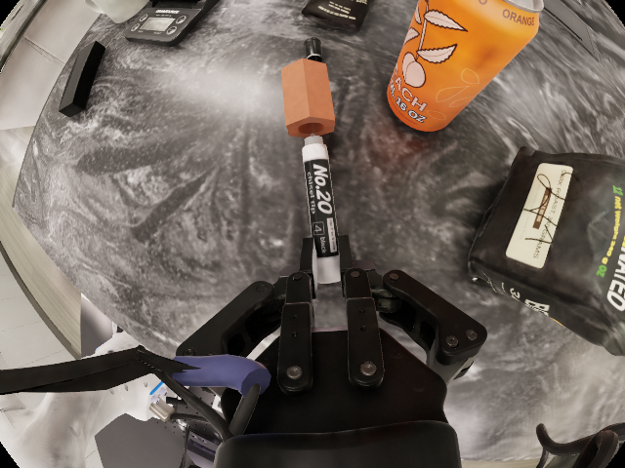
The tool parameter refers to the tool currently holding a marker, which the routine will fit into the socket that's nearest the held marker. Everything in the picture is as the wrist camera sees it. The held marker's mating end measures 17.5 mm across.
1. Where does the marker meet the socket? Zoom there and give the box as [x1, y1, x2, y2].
[240, 90, 380, 230]
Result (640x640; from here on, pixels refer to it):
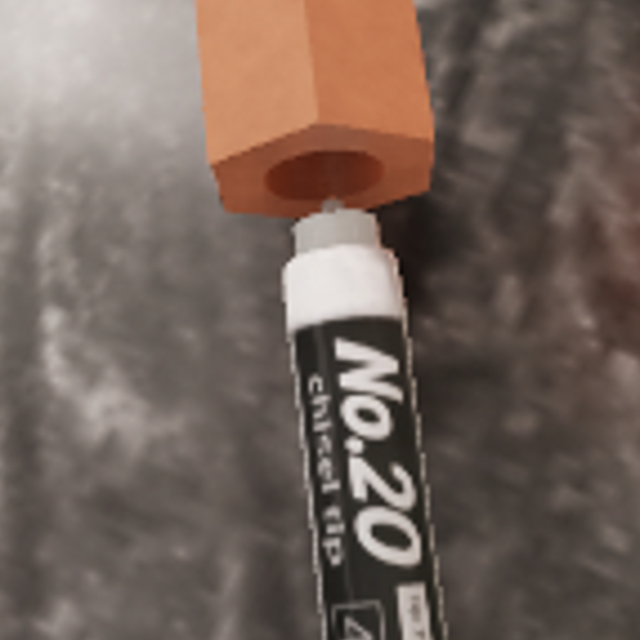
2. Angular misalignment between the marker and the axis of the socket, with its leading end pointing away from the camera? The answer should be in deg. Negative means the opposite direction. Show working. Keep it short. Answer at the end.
If it were straight, the marker would be seen about 66° from end-on
It's seen about 70° from end-on
Its back end leans 70 - 66 = 4° away from the camera, so its leading end points toward the camera
Answer: -4
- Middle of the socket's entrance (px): [324, 176]
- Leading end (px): [331, 198]
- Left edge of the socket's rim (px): [263, 183]
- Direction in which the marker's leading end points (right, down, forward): [-0.11, -0.99, -0.05]
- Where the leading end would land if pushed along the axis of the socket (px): [329, 178]
